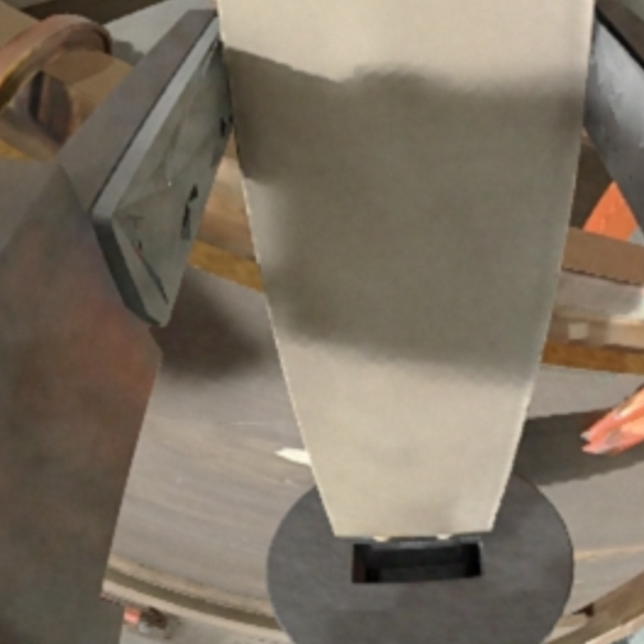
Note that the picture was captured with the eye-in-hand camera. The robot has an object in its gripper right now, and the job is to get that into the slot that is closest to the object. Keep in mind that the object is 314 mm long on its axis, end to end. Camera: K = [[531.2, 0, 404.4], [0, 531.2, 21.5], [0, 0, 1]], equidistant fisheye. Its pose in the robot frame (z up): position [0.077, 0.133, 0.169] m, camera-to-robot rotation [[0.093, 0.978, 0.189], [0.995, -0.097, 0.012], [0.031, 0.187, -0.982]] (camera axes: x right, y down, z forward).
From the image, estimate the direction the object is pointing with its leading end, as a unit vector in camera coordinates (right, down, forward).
[0.01, 0.96, 0.26]
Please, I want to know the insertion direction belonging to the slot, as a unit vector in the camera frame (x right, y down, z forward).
[0.09, 0.98, 0.19]
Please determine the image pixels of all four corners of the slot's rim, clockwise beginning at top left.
(353, 543), (479, 535), (485, 575), (351, 583)
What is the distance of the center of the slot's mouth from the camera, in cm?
24.3 cm
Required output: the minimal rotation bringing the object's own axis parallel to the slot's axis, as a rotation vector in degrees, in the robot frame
[0, -4, 4]
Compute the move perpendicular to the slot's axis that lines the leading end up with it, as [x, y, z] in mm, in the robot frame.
[0.0, -1.9, -5.2]
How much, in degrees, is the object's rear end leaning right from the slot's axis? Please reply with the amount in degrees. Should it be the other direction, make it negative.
4
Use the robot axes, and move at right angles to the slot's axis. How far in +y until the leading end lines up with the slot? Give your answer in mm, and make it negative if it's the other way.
-1.9
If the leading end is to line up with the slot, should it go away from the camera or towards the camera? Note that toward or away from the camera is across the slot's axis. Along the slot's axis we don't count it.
Away
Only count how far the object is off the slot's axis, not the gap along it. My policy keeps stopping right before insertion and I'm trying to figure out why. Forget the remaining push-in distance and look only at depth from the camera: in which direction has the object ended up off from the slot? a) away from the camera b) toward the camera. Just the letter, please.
b
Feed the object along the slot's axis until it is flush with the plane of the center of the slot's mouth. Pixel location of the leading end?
(423, 572)
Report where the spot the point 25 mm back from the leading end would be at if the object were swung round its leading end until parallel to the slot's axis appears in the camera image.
(405, 499)
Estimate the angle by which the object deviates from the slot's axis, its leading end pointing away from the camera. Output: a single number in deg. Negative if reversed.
5
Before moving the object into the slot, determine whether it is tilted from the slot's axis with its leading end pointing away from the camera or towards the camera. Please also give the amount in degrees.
Away, 5°
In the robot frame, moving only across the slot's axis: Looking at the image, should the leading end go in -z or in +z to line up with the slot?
-z
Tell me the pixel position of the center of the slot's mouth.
(417, 561)
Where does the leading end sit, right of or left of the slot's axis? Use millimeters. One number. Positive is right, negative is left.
1.1
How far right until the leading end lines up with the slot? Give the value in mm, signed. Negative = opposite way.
-1.1
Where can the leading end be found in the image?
(412, 530)
